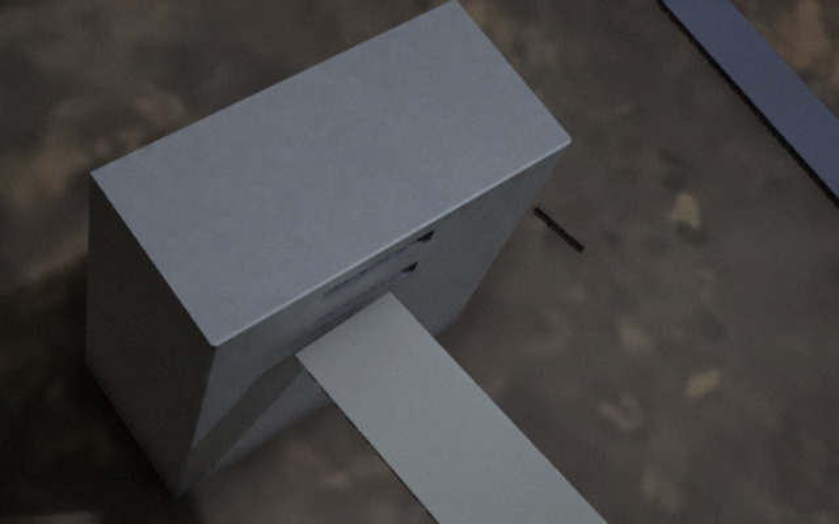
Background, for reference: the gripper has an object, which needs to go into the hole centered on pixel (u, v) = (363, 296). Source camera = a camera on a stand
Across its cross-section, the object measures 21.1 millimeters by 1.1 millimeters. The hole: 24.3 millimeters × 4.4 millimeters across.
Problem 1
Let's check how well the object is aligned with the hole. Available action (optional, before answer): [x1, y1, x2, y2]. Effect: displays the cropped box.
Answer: [150, 174, 500, 524]
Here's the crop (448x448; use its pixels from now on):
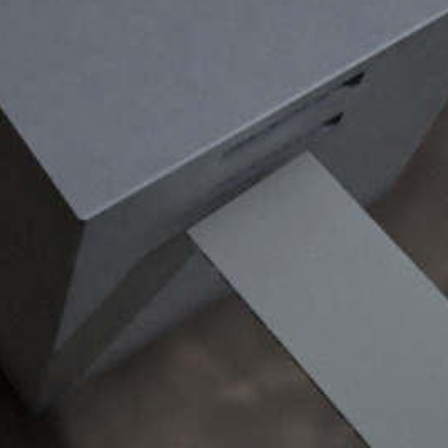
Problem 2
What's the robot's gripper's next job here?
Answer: Swing the object's back end 5° to the left and 15° further from the camera, pivoting on its leading end. Roll it 8° clockwise, as seen from its back end. Move the object 6.0 mm to the right and 2.2 mm further from the camera. Then guide it straight in.
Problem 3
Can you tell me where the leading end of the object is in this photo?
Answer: (247, 191)
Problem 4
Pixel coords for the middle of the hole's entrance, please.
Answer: (274, 156)
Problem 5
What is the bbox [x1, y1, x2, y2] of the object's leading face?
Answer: [185, 149, 306, 235]
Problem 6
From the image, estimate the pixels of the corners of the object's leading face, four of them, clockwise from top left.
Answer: (185, 231), (305, 149), (306, 153), (186, 235)
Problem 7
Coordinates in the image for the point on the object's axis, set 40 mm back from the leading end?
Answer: (433, 397)
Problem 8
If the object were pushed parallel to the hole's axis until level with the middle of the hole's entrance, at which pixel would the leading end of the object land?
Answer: (237, 179)
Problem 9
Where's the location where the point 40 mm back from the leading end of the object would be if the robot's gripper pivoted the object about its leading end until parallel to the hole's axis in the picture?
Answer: (421, 428)
